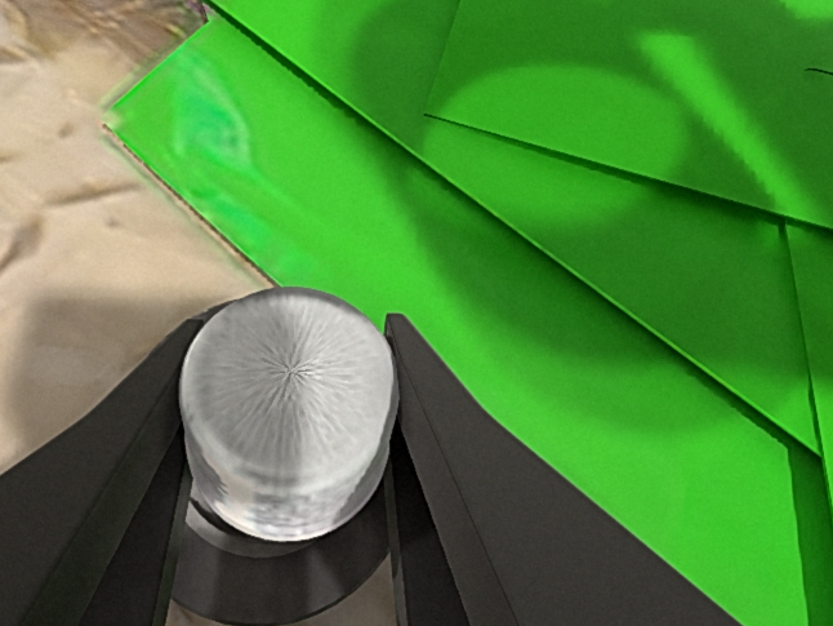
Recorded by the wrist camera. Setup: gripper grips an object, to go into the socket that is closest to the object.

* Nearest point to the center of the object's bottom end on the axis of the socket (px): (264, 411)
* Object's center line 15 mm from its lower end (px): (290, 381)
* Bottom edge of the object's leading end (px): (285, 541)
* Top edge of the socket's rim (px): (270, 349)

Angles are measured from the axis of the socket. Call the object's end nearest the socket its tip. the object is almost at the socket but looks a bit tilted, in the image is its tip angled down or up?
its tip is angled down.

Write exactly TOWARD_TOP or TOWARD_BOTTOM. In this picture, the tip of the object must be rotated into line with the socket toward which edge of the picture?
TOWARD_TOP

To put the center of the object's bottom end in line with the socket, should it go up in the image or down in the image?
Up

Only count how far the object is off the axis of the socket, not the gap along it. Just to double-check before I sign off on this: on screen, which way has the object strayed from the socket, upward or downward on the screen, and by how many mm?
Downward, 2.7 mm

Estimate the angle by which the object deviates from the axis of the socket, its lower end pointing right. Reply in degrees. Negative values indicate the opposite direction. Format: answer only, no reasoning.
1

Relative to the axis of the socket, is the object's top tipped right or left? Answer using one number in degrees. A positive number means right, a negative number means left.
-1
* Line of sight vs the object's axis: 25 degrees
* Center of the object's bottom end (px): (288, 429)
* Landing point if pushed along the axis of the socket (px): (287, 454)

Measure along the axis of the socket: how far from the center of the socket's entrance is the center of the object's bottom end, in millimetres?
Unclear when looking along the axis: about 10 to 24 mm. A look from the side would help.
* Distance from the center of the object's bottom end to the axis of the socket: 4.8 mm
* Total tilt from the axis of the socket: 12 degrees
